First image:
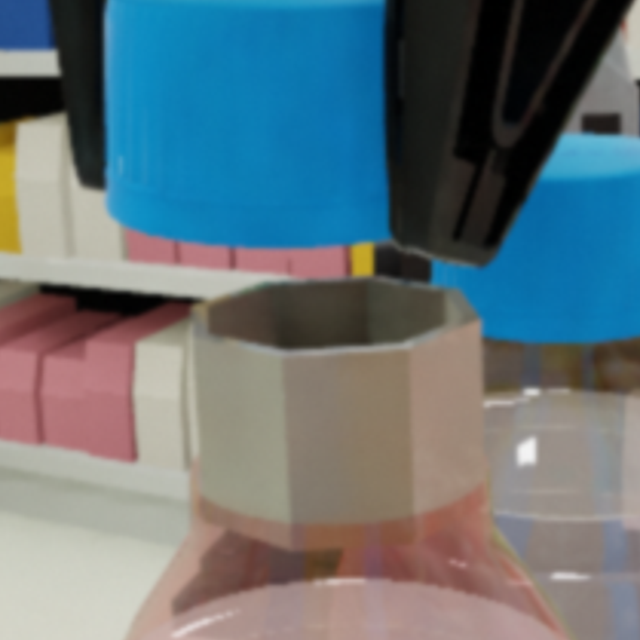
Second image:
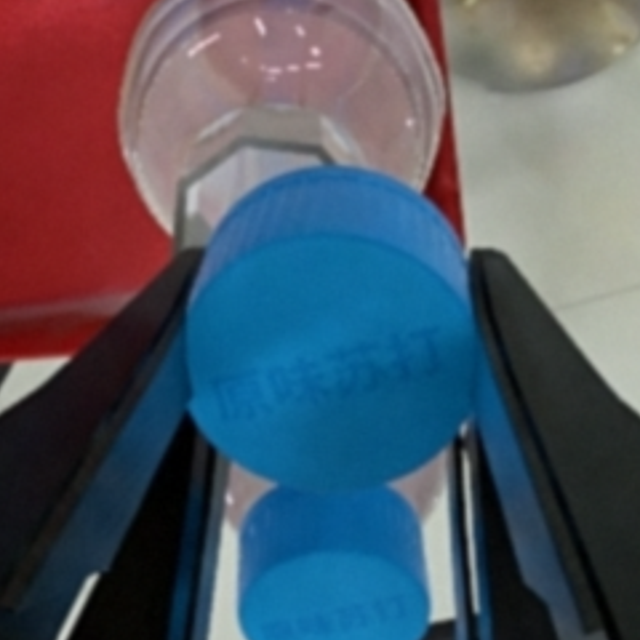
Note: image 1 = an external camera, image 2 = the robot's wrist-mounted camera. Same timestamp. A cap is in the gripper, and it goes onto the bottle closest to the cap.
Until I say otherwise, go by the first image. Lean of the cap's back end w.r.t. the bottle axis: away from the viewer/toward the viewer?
Toward
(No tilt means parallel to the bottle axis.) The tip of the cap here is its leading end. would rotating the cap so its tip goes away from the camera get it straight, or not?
no
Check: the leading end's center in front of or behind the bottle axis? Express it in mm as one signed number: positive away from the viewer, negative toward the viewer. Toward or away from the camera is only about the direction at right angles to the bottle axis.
7.8
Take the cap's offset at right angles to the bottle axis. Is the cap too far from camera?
Yes
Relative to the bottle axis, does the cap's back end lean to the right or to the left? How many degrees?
Right, 2.8°
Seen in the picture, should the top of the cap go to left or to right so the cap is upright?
left
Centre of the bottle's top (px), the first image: (330, 311)
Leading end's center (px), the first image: (280, 201)
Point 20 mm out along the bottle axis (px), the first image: (320, 78)
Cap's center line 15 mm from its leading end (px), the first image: (279, 33)
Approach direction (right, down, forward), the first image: [0.06, 0.97, 0.22]
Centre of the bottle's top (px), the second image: (269, 233)
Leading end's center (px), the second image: (334, 293)
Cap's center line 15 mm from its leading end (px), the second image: (329, 355)
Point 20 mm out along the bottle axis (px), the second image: (263, 305)
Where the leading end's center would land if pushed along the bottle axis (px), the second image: (331, 264)
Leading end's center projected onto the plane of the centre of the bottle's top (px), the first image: (284, 290)
